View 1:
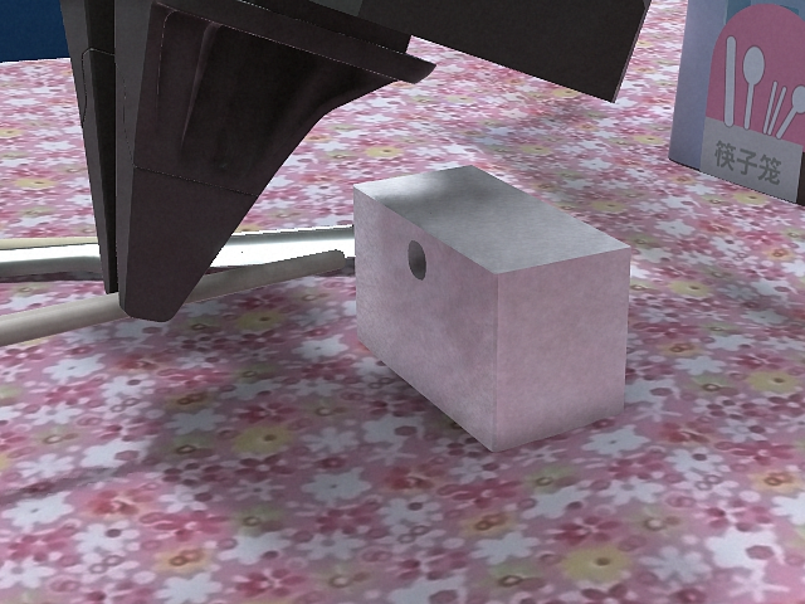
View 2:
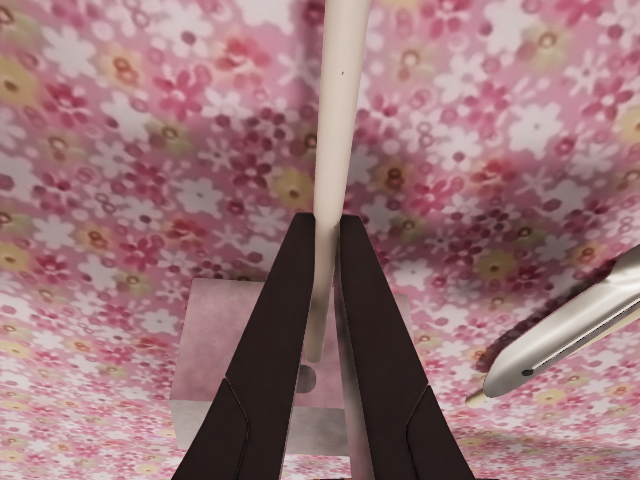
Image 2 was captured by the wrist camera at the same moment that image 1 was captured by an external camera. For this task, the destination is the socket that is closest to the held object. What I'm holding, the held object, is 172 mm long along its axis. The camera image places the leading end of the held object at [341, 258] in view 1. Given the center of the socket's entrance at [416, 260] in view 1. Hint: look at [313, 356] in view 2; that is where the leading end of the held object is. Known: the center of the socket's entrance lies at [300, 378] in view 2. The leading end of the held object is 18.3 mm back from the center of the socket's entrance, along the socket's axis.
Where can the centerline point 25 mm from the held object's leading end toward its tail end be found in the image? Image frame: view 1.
[241, 279]
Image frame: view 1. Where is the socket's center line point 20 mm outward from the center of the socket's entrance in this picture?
[338, 275]
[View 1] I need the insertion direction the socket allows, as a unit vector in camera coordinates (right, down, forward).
[0.89, -0.18, 0.42]
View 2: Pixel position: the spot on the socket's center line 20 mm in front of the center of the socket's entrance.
[307, 342]
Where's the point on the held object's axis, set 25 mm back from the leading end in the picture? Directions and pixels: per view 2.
[318, 300]
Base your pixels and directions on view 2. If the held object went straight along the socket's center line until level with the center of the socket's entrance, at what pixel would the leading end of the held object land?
[306, 389]
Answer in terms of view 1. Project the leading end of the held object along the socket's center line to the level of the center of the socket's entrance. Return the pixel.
[413, 244]
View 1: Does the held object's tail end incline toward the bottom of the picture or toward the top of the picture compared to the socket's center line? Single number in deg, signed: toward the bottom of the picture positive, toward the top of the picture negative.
1
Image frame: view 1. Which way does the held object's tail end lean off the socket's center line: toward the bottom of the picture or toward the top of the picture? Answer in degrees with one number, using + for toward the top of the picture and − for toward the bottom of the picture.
-1
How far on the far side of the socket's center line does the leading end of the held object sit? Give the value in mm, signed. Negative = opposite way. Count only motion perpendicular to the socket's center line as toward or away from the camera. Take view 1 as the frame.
0.5
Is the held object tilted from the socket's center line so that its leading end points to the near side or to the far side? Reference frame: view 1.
far side
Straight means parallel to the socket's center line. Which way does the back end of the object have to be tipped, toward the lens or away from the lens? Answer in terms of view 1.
Away from the lens
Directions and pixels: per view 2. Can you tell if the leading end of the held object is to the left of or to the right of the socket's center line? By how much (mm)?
right, 2.3 mm
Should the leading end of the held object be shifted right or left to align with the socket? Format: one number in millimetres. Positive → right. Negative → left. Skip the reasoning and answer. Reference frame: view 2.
-2.3
